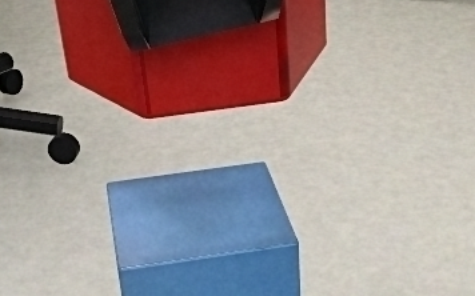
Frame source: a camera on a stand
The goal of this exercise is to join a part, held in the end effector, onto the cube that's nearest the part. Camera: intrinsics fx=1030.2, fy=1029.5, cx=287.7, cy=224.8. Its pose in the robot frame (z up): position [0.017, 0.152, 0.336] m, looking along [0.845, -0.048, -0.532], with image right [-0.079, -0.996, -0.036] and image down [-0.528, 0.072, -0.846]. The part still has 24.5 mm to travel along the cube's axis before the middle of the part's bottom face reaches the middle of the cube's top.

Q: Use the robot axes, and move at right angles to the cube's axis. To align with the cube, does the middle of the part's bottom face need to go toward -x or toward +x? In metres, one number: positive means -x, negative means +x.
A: 0.0079

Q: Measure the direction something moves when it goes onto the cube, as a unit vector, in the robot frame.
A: [0.00, 0.00, -1.00]

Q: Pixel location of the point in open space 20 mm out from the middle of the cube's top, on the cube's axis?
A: (187, 108)

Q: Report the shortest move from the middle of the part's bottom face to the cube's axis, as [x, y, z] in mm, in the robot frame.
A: [-7.9, 2.6, 0.0]

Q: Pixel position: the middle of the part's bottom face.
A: (200, 63)

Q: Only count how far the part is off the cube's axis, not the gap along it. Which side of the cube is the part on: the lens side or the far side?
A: the far side

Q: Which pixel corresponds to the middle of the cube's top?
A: (197, 210)

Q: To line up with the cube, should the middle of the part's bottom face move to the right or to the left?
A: left

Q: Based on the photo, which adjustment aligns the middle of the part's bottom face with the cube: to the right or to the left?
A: left

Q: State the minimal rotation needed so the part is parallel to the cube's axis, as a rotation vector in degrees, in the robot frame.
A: [1, 0, 0]

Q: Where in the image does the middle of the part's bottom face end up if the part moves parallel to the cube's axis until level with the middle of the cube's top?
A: (211, 187)

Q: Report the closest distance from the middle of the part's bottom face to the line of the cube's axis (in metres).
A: 0.0083 m
